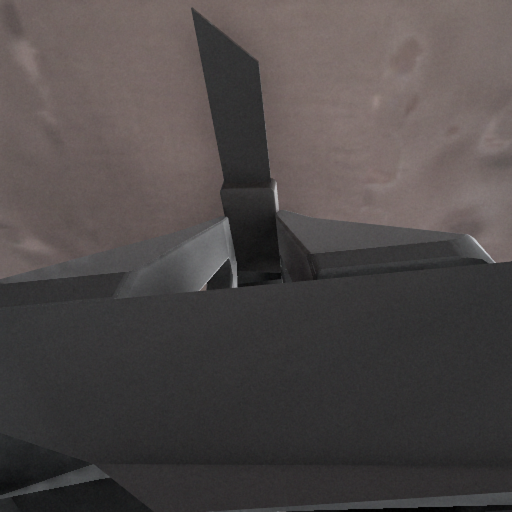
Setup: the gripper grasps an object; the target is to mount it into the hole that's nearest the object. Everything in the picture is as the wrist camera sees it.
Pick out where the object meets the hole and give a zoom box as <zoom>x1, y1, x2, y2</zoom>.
<zoom>150, 80, 380, 310</zoom>
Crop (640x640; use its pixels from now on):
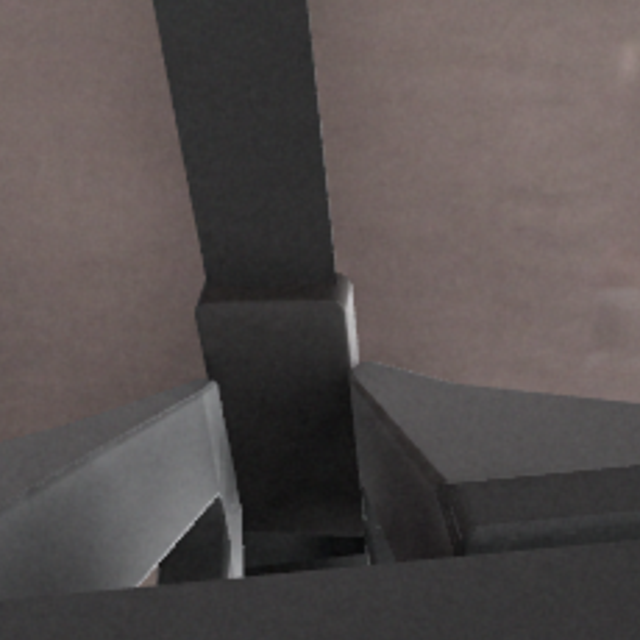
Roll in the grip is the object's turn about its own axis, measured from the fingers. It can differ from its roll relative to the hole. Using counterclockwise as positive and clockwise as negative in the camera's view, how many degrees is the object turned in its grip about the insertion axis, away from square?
-9°
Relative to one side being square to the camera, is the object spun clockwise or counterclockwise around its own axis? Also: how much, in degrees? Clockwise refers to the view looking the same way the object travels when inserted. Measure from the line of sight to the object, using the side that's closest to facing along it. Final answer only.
Clockwise, 13°
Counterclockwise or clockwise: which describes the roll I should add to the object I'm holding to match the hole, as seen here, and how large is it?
Counterclockwise, 11°.
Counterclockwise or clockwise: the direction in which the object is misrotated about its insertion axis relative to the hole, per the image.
clockwise
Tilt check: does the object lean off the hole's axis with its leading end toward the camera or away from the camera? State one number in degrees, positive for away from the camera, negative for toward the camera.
1
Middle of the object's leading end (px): x=306, y=521
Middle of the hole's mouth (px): x=308, y=526
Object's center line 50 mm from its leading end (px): x=239, y=74
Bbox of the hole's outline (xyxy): [219, 484, 404, 570]
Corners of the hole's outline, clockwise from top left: x=219, y=504, x=392, y=484, x=404, y=549, x=220, y=570
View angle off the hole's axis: 47°
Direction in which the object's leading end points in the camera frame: [0.11, 0.73, 0.67]
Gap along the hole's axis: 1.3 mm
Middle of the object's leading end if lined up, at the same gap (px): x=307, y=517
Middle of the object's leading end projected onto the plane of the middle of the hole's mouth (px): x=307, y=529
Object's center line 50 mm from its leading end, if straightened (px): x=249, y=68
